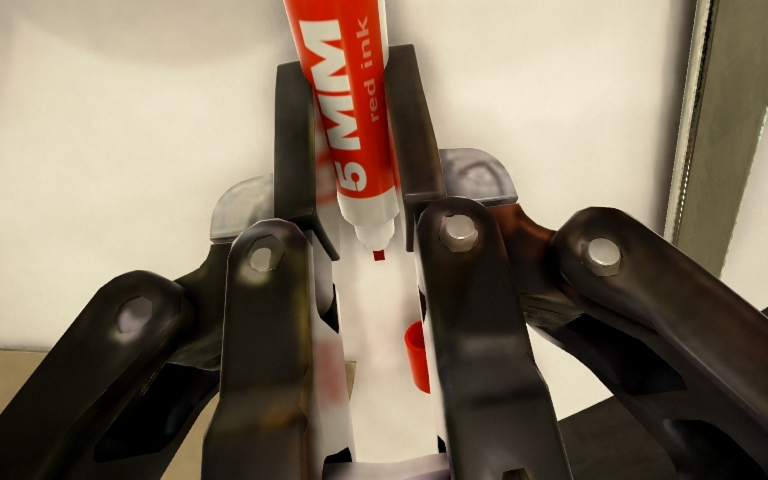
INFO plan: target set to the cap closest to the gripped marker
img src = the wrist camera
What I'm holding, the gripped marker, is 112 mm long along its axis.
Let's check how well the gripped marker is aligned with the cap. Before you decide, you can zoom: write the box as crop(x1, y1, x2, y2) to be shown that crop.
crop(270, 160, 530, 420)
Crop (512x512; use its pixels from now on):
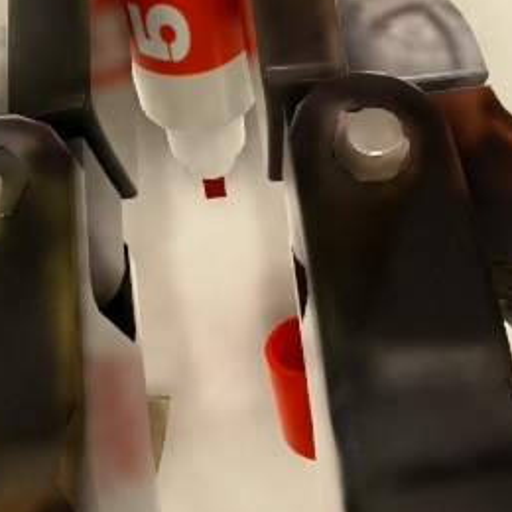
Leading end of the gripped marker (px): (215, 190)
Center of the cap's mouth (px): (304, 343)
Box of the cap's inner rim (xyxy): [271, 318, 337, 371]
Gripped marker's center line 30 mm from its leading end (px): (189, 41)
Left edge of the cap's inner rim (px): (272, 353)
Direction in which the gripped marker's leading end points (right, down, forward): [0.10, 0.67, 0.73]
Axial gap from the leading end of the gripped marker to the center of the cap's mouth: 35.8 mm
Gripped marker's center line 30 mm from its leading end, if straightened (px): (160, 21)
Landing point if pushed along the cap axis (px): (264, 337)
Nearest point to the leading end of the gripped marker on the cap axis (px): (261, 193)
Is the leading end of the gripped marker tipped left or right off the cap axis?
Left
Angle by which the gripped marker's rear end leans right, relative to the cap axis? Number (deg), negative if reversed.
6
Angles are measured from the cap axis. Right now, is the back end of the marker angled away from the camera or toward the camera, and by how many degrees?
Toward the camera, 13 degrees
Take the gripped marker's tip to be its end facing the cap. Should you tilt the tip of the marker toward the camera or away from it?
toward
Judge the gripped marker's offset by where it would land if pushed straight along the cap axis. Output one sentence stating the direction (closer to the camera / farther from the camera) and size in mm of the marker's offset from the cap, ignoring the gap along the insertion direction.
The marker is 4.1 mm farther from the camera.
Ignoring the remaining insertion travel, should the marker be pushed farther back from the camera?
No.
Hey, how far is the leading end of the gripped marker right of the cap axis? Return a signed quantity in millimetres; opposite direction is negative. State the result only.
-6.7
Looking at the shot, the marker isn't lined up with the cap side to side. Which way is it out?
Left
